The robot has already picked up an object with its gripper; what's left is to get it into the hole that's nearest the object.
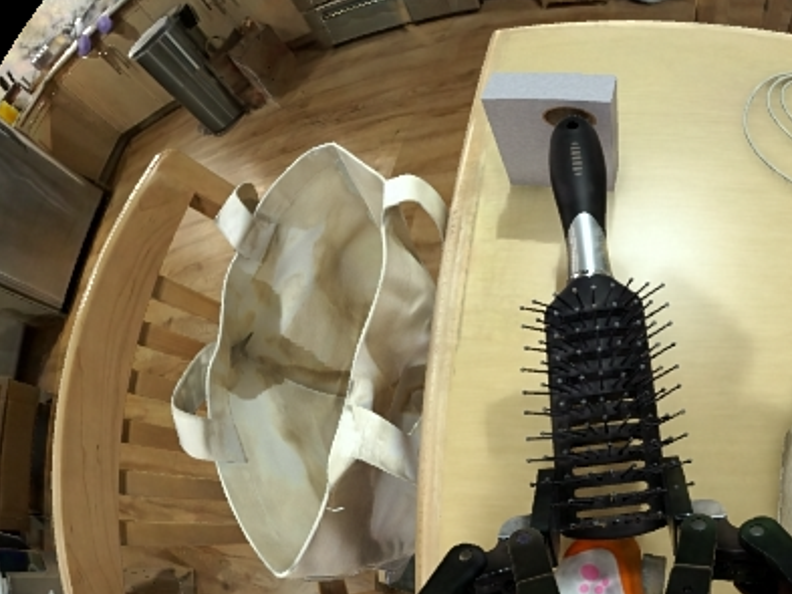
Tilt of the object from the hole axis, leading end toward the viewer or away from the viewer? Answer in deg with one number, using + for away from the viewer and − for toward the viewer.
5
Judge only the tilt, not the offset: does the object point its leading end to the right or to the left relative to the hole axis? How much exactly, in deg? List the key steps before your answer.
Leading end at [571, 117]
50 mm back along its center line: [580, 181]
If it were straight, that would be at [553, 182]
The difference has a component of 25.3 px to the right
At about 1.93 px/mm, that's 25.3 / 1.93 = 13.1 mm
Its back end leans asin(13.1 / 50) = 15° that way, so its leading end points to the left
Answer: 15 degrees left
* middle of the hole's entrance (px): [569, 118]
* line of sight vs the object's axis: 44 degrees
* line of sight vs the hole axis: 46 degrees
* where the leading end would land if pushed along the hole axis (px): [572, 113]
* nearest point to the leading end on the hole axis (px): [567, 122]
